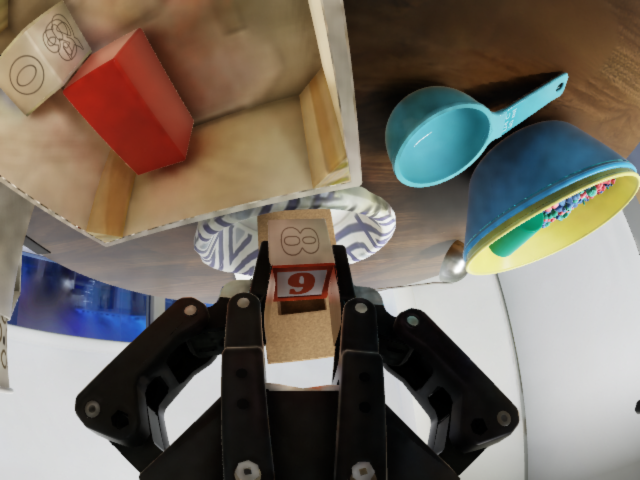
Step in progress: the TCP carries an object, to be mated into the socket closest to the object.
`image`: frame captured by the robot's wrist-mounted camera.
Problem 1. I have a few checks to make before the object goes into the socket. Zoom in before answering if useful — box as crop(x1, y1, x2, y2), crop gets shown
crop(240, 200, 370, 330)
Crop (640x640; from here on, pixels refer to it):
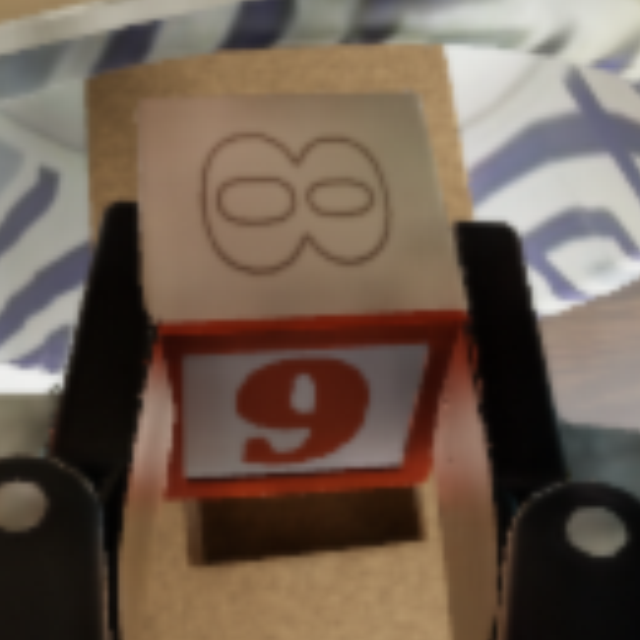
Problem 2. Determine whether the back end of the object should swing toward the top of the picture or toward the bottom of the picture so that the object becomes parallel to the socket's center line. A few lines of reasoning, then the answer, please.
Leading end at (277, 377)
20 mm back along its center line: (288, 260)
If it were straight, that would be at (262, 317)
The difference has a component of 60.7 px toward the top of the picture
At about 9.81 px/mm, that's 60.7 / 9.81 = 6.2 mm
Its back end leans asin(6.2 / 20) = 18° that way, so its leading end points toward the bottom of the picture
So: Down
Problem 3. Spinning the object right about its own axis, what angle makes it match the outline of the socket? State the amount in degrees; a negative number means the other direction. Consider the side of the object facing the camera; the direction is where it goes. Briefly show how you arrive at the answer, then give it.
Across its leading end, its midline runs from (145, 383) to (407, 369)
Matched to the socket, that would run from (145, 383) to (407, 370)
So it's rolled about 0°
So: 0
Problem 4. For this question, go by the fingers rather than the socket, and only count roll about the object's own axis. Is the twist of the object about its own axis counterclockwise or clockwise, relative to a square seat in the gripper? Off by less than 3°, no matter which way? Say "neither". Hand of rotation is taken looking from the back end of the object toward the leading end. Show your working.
Across its leading end, its midline runs from (145, 383) to (407, 369)
Square in the fingers, that would run from (146, 368) to (409, 384)
So it's rolled about 8° counterclockwise
So: Counterclockwise
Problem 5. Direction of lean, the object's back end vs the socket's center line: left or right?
Right
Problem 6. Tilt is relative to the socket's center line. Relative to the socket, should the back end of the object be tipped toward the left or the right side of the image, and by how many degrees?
Toward the left side, 7 degrees
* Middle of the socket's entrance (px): (294, 436)
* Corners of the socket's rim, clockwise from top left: (168, 335), (396, 308), (429, 539), (188, 568)
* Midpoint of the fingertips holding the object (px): (303, 291)
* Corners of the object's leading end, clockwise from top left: (140, 276), (387, 266), (429, 484), (152, 502)
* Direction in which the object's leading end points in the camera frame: [-0.12, 0.67, 0.74]
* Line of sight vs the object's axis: 34°
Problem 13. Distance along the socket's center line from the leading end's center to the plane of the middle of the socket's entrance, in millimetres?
Can't tell exactly from nearly end-on: roughly 20 to 38 mm. A side view would help.
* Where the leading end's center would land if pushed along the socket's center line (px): (293, 434)
